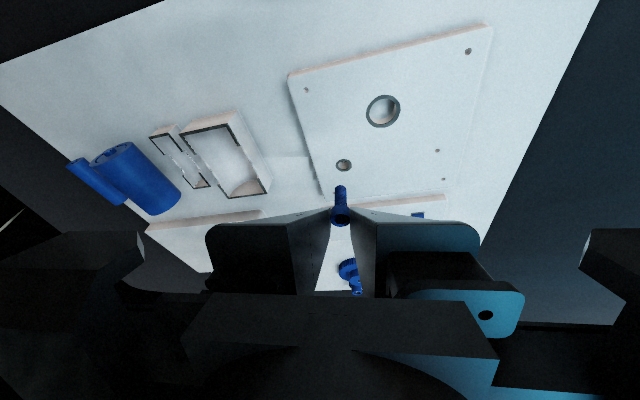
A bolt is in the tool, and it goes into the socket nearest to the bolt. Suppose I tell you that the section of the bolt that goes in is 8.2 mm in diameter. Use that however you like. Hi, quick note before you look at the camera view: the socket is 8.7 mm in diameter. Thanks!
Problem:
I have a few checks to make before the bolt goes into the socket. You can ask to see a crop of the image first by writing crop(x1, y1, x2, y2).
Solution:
crop(290, 150, 390, 250)
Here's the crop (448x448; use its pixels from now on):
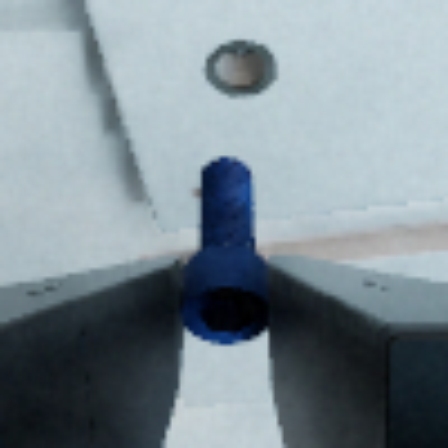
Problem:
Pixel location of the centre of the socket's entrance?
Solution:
(240, 69)
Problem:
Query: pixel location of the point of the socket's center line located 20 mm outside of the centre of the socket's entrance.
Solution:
(241, 143)
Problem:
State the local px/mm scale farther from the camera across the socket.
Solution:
4.5
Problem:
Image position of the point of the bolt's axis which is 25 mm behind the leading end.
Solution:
(226, 298)
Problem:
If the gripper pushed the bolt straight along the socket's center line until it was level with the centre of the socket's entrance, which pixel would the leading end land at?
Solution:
(227, 60)
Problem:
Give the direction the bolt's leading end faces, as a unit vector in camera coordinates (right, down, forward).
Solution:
[0.07, -0.71, 0.70]
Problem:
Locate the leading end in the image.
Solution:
(226, 176)
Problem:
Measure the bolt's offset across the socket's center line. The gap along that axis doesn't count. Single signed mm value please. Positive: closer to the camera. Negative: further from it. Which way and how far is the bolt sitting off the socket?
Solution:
2
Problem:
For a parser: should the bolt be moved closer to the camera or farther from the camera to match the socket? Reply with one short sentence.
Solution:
It should be moved farther from the camera.
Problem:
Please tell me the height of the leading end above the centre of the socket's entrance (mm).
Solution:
30 mm
